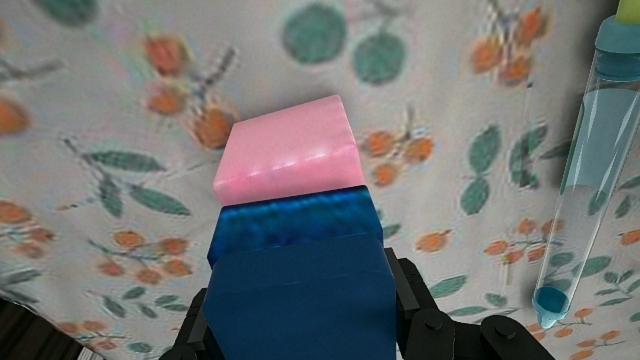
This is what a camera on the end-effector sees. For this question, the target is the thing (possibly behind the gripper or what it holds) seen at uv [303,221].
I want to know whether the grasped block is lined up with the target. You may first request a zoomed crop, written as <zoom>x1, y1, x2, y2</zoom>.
<zoom>100, 50, 410, 360</zoom>
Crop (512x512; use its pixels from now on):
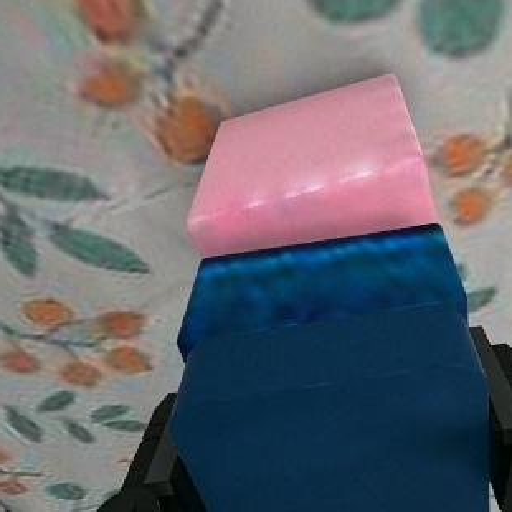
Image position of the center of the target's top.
(335, 283)
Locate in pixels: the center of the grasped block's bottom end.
(338, 326)
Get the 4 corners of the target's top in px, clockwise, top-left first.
(178, 226), (423, 160), (463, 330), (268, 376)
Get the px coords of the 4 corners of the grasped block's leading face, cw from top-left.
(199, 255), (440, 218), (451, 384), (255, 414)
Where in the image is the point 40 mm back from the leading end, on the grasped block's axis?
(346, 446)
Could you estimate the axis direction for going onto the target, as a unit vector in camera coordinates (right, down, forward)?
[-0.07, -0.58, 0.81]
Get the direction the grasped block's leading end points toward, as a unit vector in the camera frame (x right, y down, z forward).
[-0.08, -0.50, 0.86]
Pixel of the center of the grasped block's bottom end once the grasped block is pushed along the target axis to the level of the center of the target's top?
(337, 291)
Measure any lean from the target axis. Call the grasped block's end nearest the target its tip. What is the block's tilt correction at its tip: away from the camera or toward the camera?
The tip needs 4.9° toward the camera.
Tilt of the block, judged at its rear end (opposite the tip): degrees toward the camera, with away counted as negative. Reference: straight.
4.9°
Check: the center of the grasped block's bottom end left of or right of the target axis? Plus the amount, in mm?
0 mm
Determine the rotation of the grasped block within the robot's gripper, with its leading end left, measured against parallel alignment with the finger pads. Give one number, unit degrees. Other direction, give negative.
0.4
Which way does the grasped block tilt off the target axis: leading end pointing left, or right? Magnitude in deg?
Left, 0.7°
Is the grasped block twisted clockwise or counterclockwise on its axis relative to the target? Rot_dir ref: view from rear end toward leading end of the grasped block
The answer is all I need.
Clockwise
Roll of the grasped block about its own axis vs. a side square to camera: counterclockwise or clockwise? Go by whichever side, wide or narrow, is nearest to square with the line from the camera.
Counterclockwise
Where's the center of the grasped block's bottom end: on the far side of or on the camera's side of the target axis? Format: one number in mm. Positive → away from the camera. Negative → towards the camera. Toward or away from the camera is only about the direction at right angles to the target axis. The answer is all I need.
3
